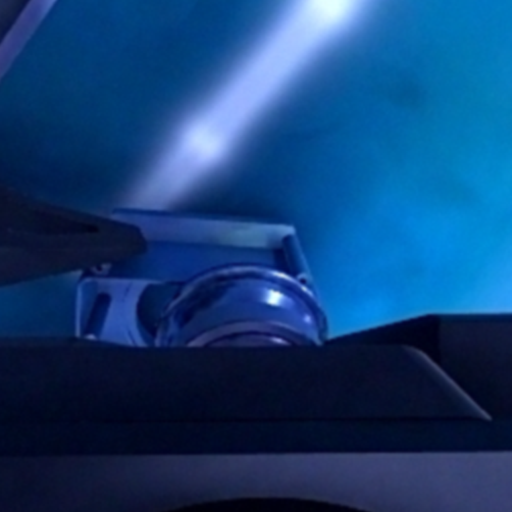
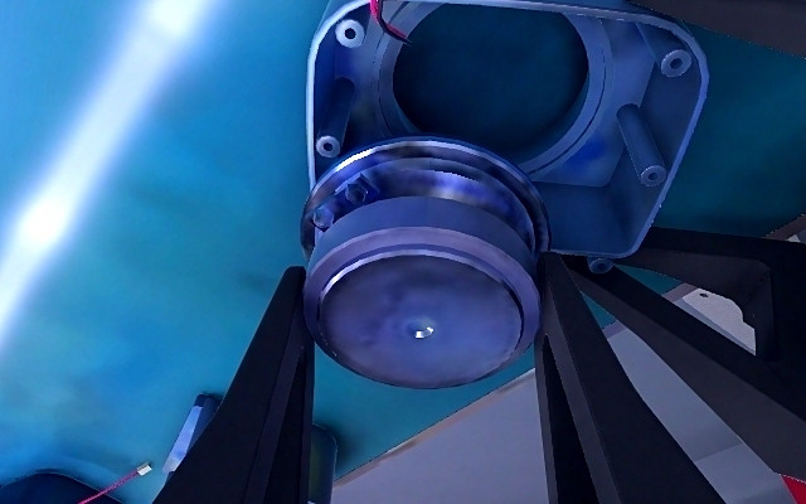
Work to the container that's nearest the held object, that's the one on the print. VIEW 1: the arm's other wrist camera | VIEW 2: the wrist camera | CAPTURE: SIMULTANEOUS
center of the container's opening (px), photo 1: (196, 358)
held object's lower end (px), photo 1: (241, 337)
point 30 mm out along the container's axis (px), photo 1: (194, 423)
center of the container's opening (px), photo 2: (495, 141)
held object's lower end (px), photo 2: (424, 236)
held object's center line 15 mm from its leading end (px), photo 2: (421, 286)
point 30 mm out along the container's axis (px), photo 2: (503, 236)
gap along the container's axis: 11.7 mm
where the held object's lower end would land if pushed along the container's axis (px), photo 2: (426, 202)
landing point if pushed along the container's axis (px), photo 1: (239, 316)

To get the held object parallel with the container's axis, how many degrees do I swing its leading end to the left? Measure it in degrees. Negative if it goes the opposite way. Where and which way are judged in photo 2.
0

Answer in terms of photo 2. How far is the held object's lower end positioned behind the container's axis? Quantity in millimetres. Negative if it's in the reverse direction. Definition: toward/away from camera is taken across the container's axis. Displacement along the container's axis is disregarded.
+15.8

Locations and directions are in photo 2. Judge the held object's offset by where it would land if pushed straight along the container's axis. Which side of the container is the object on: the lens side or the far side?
the far side

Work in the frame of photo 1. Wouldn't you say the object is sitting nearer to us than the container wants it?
Yes
